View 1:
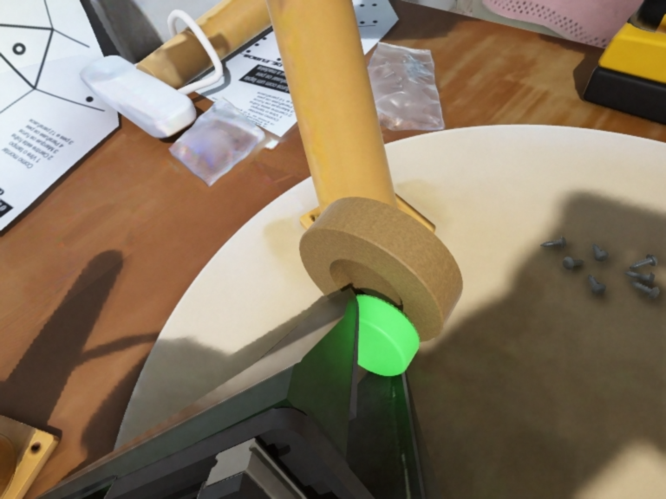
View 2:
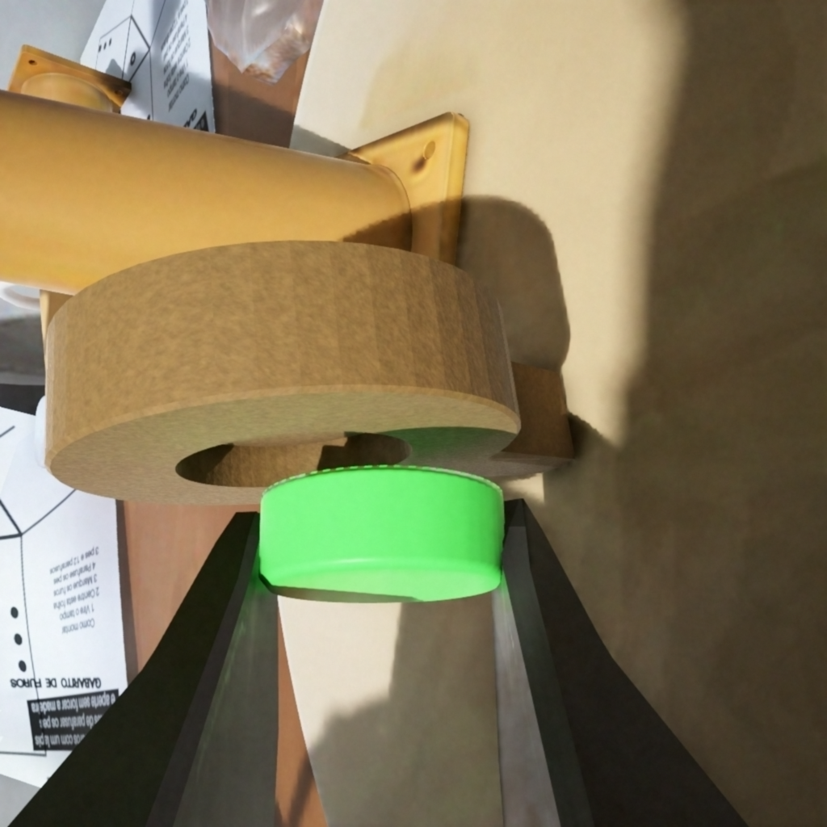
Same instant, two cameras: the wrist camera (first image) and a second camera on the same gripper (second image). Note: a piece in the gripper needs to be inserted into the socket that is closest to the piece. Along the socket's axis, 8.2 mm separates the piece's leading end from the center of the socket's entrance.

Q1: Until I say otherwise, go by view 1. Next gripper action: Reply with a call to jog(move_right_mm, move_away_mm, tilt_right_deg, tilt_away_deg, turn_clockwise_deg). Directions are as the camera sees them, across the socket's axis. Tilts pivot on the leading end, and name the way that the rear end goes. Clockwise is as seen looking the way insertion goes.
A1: jog(-13.3, -2.2, 1, 8, 0)
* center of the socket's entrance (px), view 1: [365, 289]
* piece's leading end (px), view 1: [381, 326]
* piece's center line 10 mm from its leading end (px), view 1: [368, 344]
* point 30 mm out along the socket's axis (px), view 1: [323, 349]
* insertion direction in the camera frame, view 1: [0.56, -0.69, 0.47]
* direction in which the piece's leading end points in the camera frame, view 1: [0.55, -0.61, 0.58]
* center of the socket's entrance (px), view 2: [297, 463]
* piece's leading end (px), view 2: [383, 501]
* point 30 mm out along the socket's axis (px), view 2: [313, 675]
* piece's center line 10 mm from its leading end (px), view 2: [383, 574]
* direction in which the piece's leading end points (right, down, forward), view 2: [-0.02, -0.93, 0.37]
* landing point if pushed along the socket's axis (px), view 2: [376, 444]
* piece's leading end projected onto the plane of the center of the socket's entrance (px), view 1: [391, 310]

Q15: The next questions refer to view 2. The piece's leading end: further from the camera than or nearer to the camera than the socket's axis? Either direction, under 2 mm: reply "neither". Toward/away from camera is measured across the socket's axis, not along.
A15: nearer
